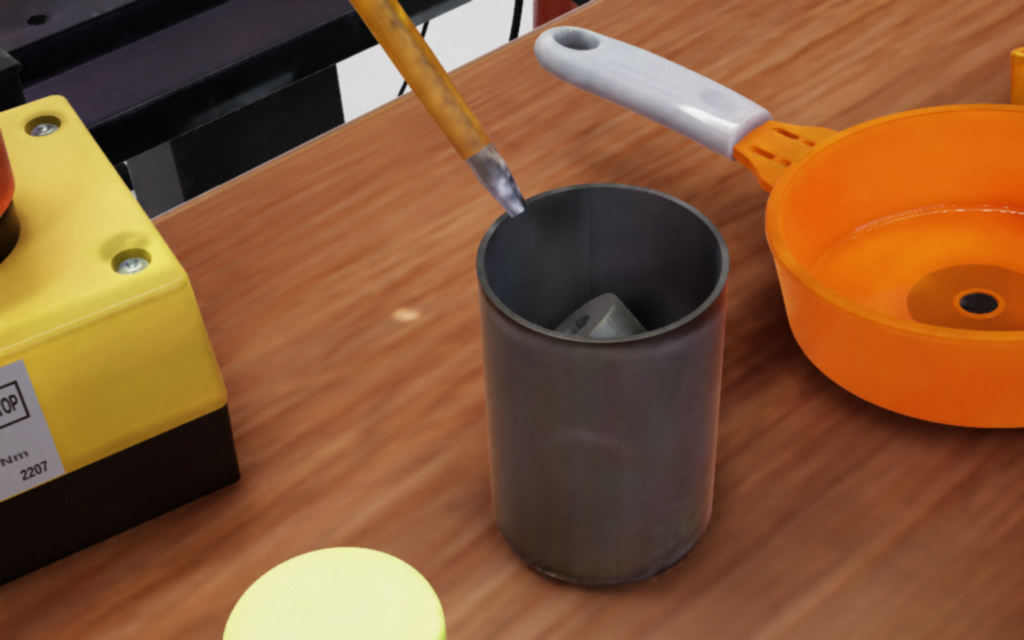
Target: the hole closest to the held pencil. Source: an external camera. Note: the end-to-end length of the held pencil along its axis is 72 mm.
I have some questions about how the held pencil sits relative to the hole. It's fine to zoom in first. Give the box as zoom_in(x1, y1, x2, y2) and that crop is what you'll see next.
zoom_in(380, 0, 790, 410)
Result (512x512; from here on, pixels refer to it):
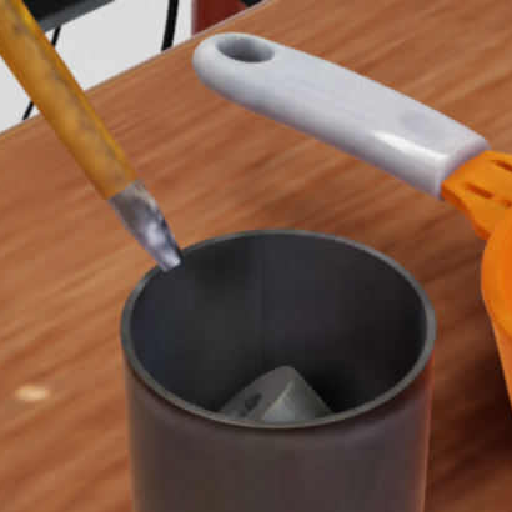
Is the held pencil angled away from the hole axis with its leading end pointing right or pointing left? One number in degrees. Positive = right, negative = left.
-6.5
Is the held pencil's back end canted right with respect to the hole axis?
yes
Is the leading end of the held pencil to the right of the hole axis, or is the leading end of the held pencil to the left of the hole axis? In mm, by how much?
6 mm right
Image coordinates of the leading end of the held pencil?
[174, 264]
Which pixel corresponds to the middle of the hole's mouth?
[242, 410]
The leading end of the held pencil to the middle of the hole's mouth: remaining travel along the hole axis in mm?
22 mm
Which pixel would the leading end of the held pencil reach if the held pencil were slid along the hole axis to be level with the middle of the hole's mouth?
[277, 381]
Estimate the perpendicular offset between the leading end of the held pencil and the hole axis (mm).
6
